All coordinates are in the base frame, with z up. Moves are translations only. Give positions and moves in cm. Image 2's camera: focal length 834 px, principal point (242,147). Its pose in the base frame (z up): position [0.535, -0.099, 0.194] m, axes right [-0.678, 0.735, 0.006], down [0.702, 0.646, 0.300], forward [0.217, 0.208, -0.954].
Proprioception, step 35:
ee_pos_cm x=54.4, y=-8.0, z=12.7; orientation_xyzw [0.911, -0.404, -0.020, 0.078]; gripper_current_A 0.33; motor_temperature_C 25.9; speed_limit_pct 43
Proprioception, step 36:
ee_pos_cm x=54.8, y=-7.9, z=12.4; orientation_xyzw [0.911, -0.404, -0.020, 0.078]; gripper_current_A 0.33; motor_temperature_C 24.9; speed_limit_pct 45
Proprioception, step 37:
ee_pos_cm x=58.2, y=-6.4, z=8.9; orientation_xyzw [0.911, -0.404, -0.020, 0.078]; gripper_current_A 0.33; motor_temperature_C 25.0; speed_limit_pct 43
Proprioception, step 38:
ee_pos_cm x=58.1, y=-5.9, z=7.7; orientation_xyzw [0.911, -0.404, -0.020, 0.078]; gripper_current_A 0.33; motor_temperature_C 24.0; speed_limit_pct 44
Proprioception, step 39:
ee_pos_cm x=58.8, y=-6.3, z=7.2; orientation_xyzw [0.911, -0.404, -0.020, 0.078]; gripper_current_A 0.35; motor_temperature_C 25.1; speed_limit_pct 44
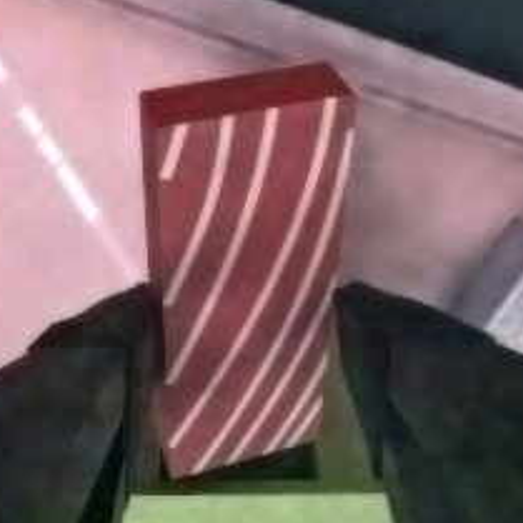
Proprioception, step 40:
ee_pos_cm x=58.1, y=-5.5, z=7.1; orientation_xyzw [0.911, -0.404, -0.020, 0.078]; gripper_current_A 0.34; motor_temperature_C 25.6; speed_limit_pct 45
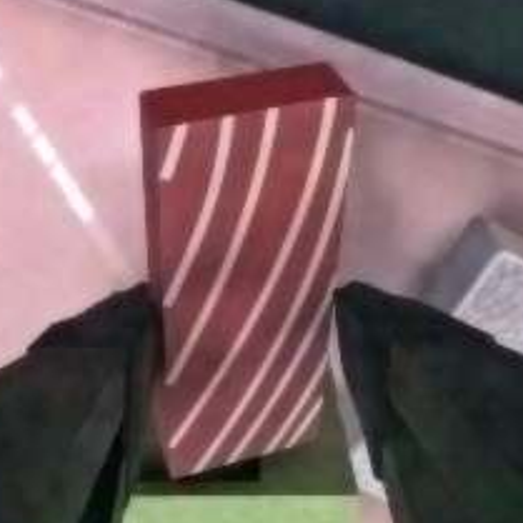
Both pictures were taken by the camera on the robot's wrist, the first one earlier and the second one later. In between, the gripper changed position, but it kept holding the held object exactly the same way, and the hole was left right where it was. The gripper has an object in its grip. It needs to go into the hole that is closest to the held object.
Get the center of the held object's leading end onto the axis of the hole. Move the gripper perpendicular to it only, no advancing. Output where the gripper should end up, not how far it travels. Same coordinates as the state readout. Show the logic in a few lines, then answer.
Now at x=58.1, y=-5.5, z=7.1
Move by x=0.7, y=-0.8, z=0.2
x: 58.1 + 0.7 = 58.8
y: -5.5 - 0.8 = -6.3
z: 7.1 + 0.2 = 7.3
Answer: x=58.8, y=-6.3, z=7.3
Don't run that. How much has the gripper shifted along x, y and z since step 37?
x=-0.1, y=0.9, z=-1.8
